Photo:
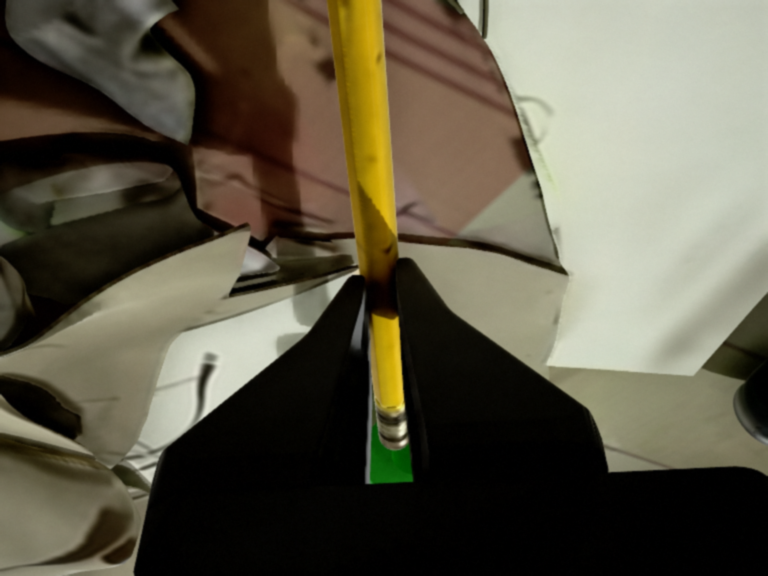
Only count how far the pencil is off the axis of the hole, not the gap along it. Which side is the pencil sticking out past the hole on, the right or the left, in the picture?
left
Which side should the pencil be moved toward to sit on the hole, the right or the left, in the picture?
right
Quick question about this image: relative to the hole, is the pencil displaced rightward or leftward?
It's displaced leftward.
